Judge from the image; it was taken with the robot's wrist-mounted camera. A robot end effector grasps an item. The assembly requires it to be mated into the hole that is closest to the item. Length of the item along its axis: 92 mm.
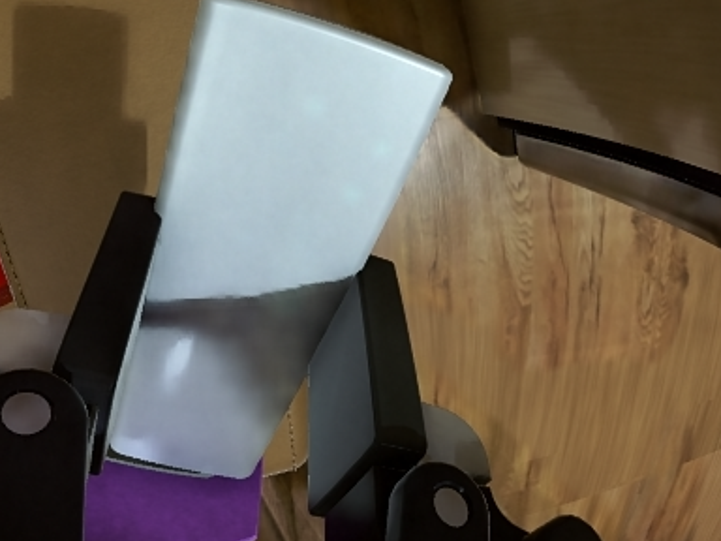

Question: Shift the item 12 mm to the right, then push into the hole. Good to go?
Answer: No. That move goes the wrong way. Swing the item's back end 7 degrees nearer to the camera, pivoting on its leading end. Move the item 12 mm to the left. Then push it straight in.
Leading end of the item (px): (181, 456)
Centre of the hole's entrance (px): (132, 437)
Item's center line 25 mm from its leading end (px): (207, 383)
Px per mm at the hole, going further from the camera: 3.9
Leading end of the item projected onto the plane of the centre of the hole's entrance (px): (180, 458)
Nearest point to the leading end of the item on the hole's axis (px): (133, 435)
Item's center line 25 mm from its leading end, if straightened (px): (207, 396)
